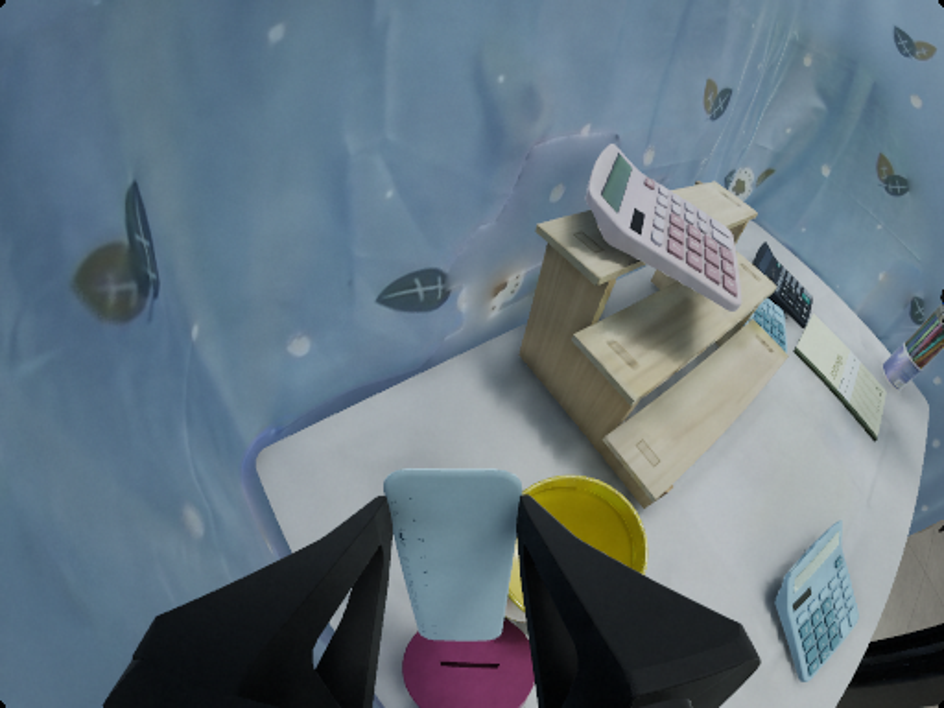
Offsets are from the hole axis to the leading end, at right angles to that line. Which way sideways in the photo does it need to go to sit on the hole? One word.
right
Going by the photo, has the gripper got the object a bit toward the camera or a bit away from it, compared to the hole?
A bit toward the camera, 13.4 mm.
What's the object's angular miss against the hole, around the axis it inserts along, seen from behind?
3.6 degrees counterclockwise
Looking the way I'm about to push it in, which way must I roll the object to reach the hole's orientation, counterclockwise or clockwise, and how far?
Clockwise, 3.6°.
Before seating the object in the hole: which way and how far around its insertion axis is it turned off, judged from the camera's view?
counterclockwise 3.6°
